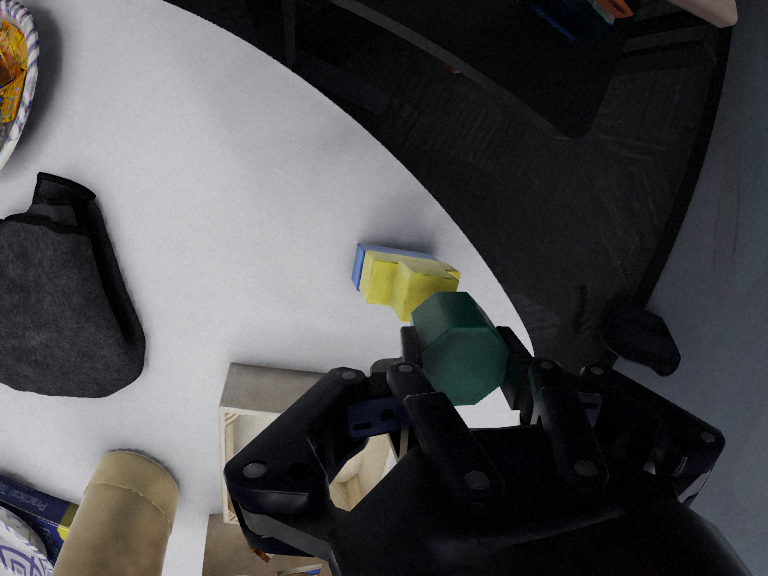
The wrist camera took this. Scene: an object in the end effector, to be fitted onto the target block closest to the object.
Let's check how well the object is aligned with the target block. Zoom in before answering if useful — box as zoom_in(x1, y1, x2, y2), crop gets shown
zoom_in(350, 220, 540, 410)
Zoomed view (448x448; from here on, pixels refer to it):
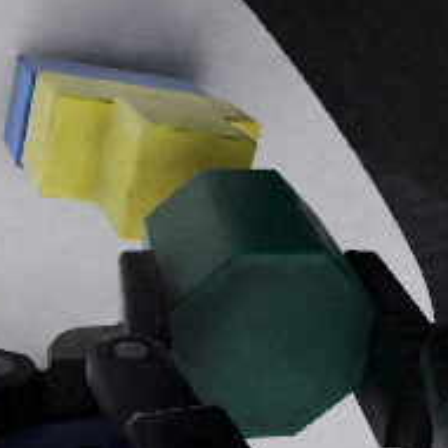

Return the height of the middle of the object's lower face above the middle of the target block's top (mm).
32 mm

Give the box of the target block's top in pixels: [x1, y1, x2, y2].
[115, 121, 261, 254]

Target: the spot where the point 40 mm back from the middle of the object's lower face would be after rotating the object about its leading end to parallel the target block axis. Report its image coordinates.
(313, 343)

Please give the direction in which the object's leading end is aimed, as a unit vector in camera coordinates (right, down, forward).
[-0.02, -0.33, 0.94]

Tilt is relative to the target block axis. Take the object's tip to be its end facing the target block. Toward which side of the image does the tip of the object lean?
Right

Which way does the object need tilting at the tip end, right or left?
Left

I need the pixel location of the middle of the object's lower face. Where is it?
(228, 251)

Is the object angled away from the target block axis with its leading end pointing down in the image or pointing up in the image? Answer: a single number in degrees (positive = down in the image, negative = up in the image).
-1

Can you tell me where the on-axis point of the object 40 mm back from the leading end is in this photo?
(267, 351)

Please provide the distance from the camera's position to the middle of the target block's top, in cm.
21.7 cm

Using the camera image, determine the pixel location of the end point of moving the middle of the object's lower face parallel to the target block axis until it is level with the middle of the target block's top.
(179, 197)

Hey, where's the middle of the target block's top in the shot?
(189, 190)

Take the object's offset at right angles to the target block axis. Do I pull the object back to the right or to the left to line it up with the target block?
right

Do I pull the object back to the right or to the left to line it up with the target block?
right

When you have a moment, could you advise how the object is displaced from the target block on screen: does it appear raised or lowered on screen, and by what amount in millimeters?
Lowered, 2 mm

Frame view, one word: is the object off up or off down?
down

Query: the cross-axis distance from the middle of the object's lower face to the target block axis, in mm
3 mm

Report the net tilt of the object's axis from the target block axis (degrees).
12°
